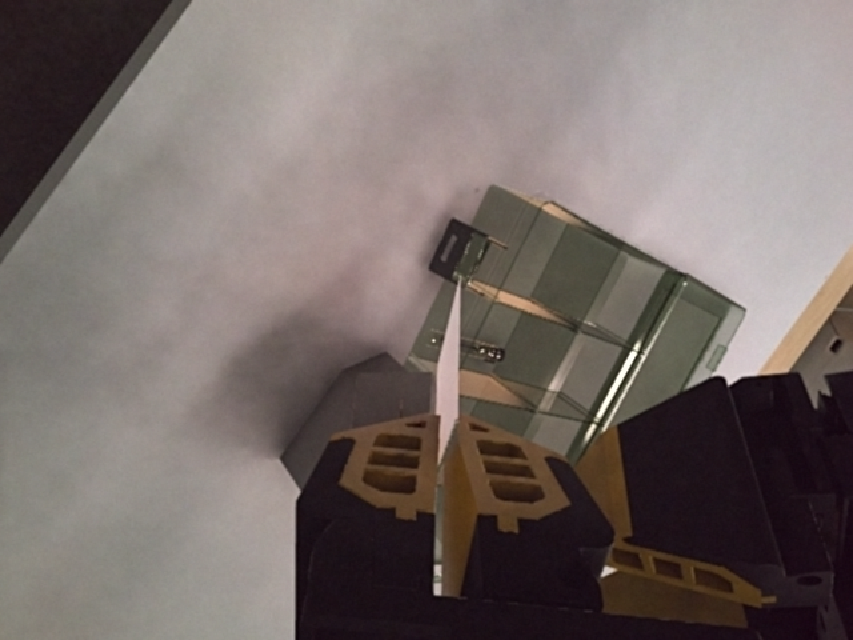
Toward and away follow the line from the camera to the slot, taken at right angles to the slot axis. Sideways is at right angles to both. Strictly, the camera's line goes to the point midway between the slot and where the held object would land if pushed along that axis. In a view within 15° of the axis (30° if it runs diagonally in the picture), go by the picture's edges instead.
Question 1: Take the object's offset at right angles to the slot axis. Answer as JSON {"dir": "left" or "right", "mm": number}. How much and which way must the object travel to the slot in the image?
{"dir": "left", "mm": 14.9}

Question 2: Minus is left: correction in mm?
-14.9 mm

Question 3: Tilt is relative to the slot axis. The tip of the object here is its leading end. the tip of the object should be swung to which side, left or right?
right

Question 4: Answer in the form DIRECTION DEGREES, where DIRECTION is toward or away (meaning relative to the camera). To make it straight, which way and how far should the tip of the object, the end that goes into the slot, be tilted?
toward 7

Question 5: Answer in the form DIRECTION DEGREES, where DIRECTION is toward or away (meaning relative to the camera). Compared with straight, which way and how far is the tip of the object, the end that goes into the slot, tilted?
away 7

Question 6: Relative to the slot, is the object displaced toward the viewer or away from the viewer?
Toward the viewer

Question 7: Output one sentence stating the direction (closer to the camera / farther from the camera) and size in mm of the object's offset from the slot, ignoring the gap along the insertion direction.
The object is 8.1 mm closer to the camera.

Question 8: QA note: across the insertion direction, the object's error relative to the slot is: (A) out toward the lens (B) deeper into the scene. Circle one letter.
A
